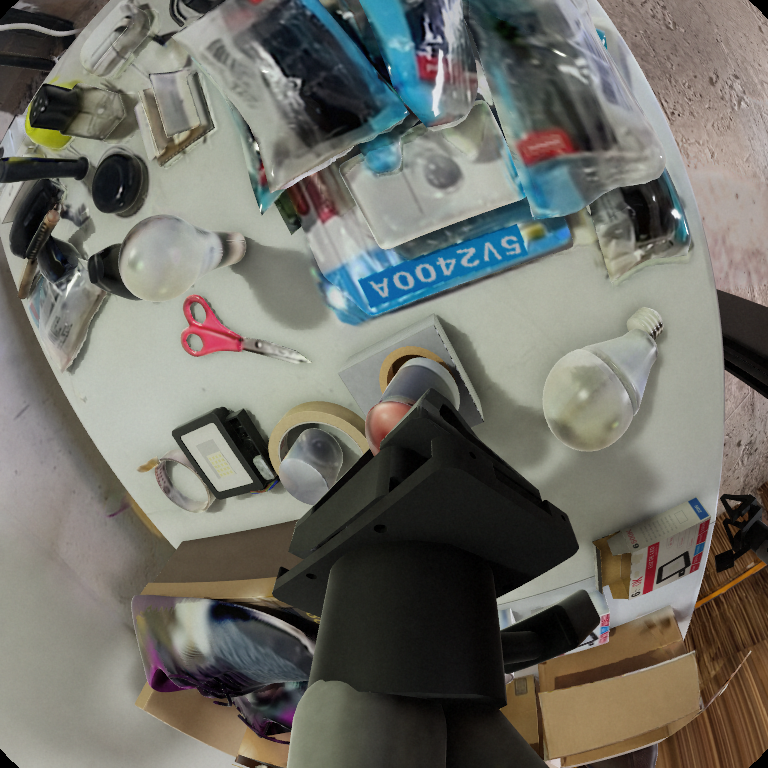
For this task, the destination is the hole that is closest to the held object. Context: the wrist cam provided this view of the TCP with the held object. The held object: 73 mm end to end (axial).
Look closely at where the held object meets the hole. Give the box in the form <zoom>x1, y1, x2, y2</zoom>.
<zoom>380, 330, 520, 470</zoom>
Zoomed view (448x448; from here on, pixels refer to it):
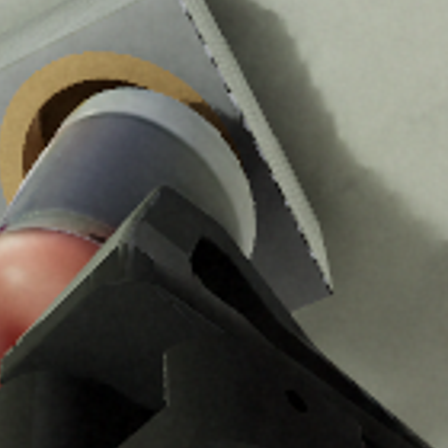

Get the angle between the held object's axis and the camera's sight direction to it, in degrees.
24

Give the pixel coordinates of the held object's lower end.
(153, 200)

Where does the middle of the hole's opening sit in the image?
(124, 187)

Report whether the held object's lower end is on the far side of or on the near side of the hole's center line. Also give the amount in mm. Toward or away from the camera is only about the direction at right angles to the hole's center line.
3.4 mm to the near side

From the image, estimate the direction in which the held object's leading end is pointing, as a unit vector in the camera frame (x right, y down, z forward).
[0.29, -0.34, 0.90]

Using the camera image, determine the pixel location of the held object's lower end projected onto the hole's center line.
(121, 212)

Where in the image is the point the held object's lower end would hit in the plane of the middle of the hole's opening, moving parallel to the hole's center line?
(154, 175)

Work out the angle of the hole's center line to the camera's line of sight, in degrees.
24

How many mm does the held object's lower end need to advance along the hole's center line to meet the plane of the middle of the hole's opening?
12.9 mm

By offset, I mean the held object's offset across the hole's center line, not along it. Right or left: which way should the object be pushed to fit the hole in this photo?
It should be pushed to the left.

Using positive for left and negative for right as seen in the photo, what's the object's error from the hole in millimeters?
-6.2 mm
